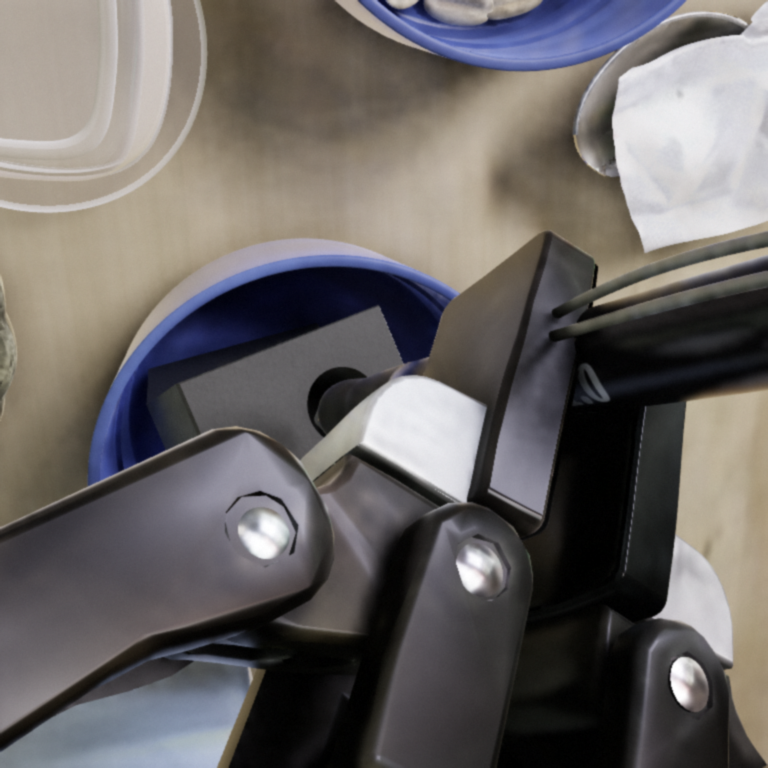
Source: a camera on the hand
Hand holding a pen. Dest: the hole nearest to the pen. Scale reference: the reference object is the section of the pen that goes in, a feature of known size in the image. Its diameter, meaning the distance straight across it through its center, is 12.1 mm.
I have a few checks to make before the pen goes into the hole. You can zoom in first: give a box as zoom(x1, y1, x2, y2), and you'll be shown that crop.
zoom(160, 270, 410, 520)
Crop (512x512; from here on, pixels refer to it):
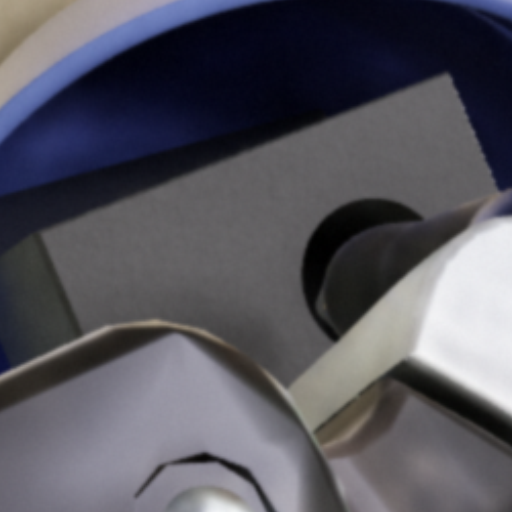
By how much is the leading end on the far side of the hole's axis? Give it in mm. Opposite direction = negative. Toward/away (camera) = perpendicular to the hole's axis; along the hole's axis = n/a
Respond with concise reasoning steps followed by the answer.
Leading end at [328, 305], hole at [378, 277]
Gap along the axis ≈ 10.5 mm
Pushed straight in, it lands at [294, 315]
Its miss has a component of 91.0 px towards the camera
Scale that way ≈ 8.93 px/mm
Offset = 91.0 / 8.93 = 10.2 mm
So: -10.2
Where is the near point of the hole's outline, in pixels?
[305, 300]
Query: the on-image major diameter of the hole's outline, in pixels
161 px
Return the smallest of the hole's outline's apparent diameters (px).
148 px
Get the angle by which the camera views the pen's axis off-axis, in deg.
20°
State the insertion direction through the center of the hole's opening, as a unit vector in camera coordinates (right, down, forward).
[-0.40, 0.14, 0.90]
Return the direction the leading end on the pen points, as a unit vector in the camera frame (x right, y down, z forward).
[-0.39, 0.11, 0.91]
